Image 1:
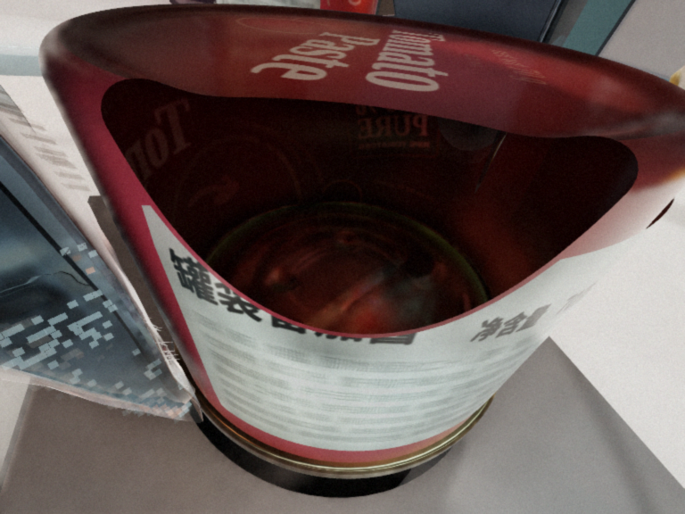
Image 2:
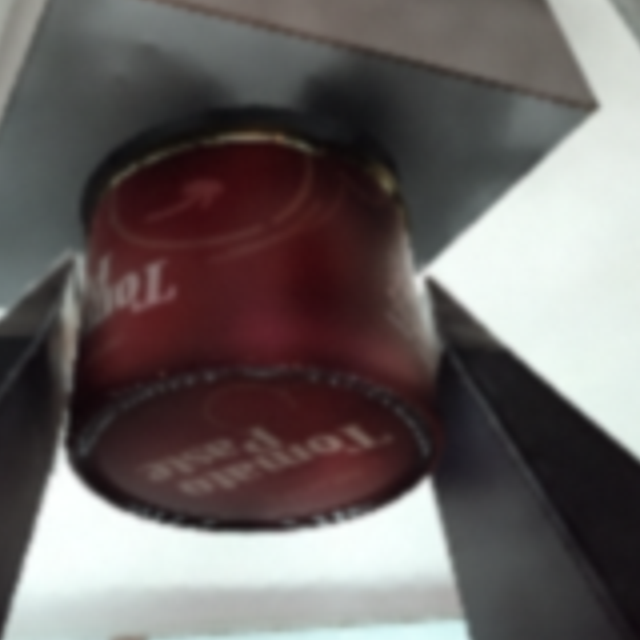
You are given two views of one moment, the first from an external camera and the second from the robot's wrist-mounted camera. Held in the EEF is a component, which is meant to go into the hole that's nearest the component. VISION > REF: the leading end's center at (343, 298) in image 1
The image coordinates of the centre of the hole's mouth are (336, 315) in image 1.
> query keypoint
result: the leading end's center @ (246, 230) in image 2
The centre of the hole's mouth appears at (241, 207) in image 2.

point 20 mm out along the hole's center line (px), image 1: (362, 234)
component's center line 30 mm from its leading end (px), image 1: (365, 130)
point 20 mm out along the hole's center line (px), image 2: (253, 315)
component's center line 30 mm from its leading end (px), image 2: (252, 399)
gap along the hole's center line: 5 mm
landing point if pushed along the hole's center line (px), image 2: (244, 207)
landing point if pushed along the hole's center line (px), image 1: (338, 313)
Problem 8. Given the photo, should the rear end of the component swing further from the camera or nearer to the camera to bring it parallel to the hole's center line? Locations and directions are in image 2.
further
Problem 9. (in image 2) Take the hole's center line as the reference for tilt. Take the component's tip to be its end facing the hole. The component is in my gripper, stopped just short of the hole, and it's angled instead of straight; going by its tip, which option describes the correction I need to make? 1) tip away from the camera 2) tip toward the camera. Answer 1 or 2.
2
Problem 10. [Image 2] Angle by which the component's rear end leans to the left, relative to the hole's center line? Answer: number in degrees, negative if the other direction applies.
4
